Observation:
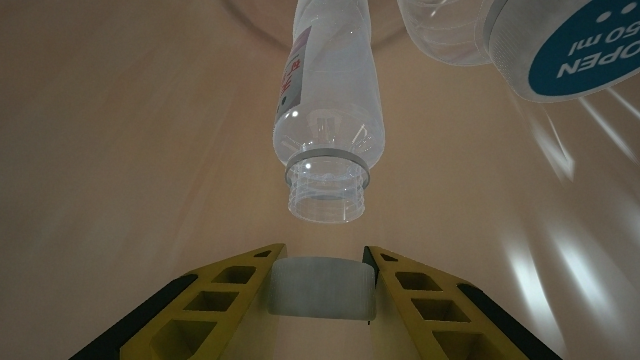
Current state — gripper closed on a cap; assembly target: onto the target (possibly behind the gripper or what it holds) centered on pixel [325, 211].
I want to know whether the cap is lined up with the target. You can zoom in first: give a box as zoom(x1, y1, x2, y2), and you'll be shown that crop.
zoom(270, 150, 470, 350)
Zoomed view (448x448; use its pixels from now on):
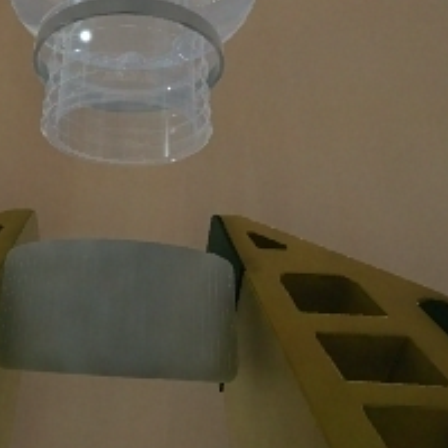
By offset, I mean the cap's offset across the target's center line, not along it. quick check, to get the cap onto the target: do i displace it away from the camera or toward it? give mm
toward the camera, 5.3 mm
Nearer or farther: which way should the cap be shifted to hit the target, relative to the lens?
Nearer
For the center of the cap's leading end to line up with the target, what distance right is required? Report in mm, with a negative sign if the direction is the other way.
0.4
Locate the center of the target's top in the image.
[125, 137]
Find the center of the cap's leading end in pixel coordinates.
[118, 264]
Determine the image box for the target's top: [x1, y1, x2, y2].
[39, 96, 212, 167]
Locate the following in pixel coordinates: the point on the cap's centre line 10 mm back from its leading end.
[115, 337]
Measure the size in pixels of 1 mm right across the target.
6.0
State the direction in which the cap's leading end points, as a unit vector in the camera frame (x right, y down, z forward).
[0.05, -0.85, 0.53]
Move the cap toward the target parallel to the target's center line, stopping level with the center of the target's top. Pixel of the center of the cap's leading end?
[122, 149]
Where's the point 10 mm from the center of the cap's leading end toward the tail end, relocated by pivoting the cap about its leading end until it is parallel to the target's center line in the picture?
[116, 337]
